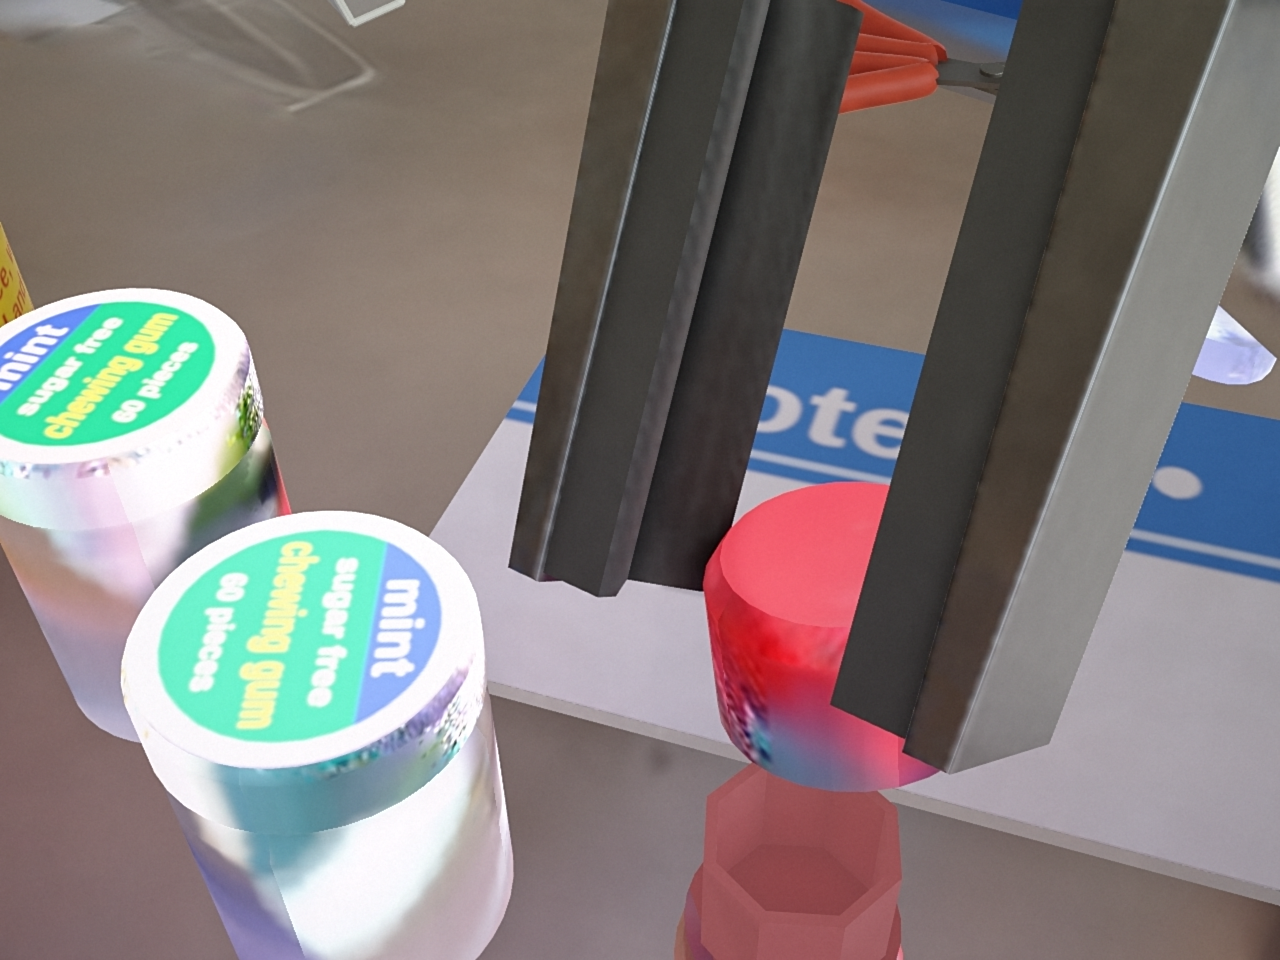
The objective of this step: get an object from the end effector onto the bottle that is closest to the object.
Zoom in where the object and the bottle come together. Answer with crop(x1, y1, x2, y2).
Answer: crop(570, 350, 1180, 960)
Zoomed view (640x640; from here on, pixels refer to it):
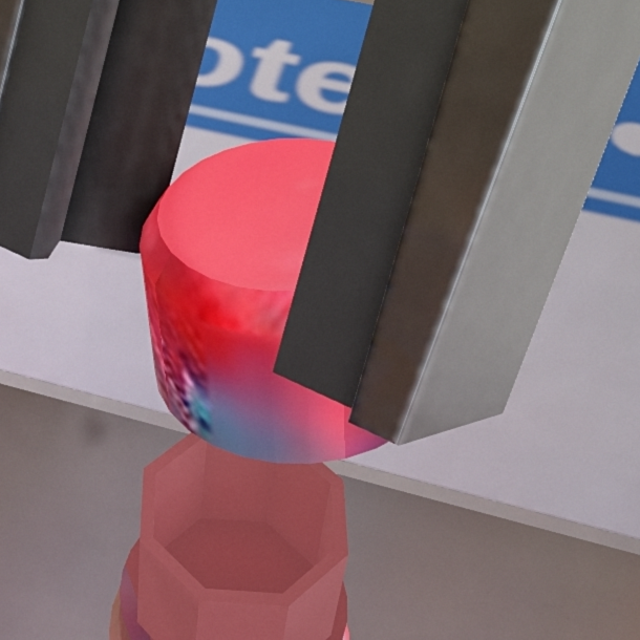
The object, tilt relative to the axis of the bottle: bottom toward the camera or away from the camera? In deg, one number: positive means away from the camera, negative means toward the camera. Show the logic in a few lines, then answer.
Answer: Bottom at (296, 363)
20 mm back along its center line: (287, 203)
If it were straight, that would be at (315, 228)
The difference has a component of 24.2 px away from the camera
At about 7.58 px/mm, that's 24.2 / 7.58 = 3.2 mm
Its upper end leans asin(3.2 / 20) = 9° that way, so its bottom points toward the camera
=> -9
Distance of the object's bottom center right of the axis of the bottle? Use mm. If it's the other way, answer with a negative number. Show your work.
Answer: Bottom at (296, 363), bottle at (243, 510)
Gap along the axis ≈ 18.5 mm
Pushed straight on, it lands at (281, 467)
Its miss has a component of 32.0 px right
Scale that way ≈ 9.23 px/mm
Offset = 32.0 / 9.23 = 3.5 mm
=> 3.5
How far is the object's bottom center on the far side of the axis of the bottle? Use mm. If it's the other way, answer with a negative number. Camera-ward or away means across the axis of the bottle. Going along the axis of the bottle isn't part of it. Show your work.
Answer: Bottom at (296, 363), bottle at (243, 510)
Gap along the axis ≈ 18.5 mm
Pushed straight on, it lands at (281, 467)
Its miss has a component of 48.3 px away from the camera
Scale that way ≈ 7.75 px/mm
Offset = 48.3 / 7.75 = 6.2 mm
=> 6.2
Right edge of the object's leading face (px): (442, 370)
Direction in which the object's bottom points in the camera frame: [0.12, 0.84, 0.52]
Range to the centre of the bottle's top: 16.0 cm
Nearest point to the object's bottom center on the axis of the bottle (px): (255, 406)
